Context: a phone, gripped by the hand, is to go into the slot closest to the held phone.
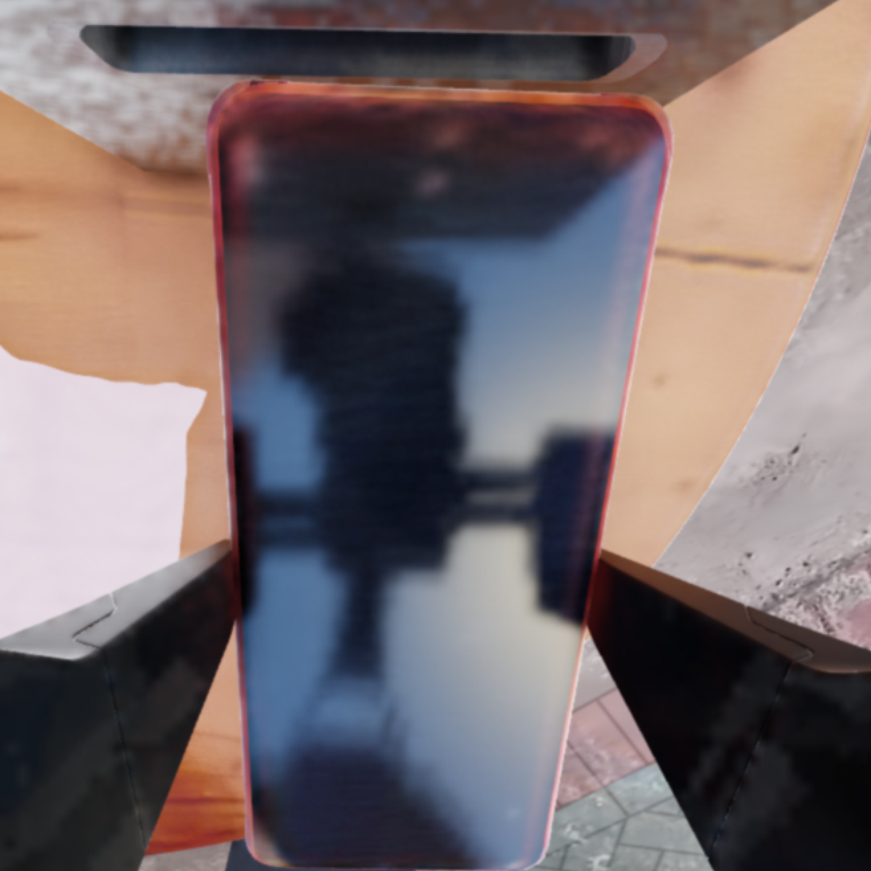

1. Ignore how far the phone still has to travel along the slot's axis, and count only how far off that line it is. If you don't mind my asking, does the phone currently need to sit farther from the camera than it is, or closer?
closer

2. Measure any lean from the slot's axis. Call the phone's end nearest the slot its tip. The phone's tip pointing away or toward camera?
away

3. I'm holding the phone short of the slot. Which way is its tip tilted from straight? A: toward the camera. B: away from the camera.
B

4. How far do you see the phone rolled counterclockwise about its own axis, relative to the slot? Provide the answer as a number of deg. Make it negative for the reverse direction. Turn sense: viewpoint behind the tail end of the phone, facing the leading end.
+1.0

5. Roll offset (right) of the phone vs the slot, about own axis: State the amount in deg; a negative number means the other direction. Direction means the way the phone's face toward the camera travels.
-1.0

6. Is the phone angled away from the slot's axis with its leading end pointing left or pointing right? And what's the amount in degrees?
Right, 1.1°

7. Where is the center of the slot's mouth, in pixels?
(362, 56)

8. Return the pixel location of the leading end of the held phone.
(442, 94)

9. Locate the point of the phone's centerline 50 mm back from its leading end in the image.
(423, 397)

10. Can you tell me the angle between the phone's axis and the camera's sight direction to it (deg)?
67.1°

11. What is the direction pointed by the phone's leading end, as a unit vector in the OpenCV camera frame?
[0.03, -0.96, -0.29]

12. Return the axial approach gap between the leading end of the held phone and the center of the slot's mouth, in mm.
3 mm

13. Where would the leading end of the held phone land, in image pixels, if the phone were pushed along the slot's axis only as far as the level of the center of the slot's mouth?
(443, 72)
